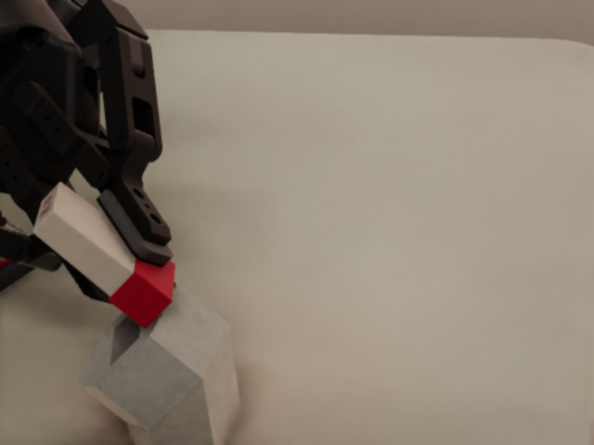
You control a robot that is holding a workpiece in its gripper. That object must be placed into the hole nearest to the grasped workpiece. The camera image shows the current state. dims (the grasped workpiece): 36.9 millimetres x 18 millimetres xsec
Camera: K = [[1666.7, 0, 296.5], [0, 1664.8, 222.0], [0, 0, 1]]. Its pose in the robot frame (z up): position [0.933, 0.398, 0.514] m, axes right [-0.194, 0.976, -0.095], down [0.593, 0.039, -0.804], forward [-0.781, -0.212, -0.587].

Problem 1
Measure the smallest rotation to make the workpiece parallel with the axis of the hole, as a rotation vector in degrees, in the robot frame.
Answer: [-1, 0, 0]
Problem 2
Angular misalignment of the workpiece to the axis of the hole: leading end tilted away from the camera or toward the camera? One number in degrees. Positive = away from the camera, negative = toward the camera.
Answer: 0
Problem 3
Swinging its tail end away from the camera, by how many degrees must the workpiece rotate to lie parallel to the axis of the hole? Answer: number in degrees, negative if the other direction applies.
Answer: 0
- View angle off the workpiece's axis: 75 degrees
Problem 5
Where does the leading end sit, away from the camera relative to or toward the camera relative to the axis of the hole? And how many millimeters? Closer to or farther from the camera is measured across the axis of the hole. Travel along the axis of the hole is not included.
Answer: Toward, 11.8 mm
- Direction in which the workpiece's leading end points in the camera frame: [0.74, 0.61, 0.29]
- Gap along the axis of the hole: 1.4 mm
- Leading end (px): (160, 296)
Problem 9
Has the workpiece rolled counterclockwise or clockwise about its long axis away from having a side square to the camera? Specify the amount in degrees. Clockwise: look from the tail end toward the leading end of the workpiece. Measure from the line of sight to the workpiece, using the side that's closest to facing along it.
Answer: Clockwise, 22 degrees
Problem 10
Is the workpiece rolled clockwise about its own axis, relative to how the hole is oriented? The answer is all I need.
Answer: Yes
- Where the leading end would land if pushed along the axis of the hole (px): (163, 298)
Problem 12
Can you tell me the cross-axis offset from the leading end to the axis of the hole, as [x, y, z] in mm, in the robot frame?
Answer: [5.4, -17.9, -16.1]
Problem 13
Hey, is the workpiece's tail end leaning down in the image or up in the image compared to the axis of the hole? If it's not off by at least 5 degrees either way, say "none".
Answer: none
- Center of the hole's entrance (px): (126, 333)
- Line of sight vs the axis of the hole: 75 degrees
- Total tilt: 1 degree
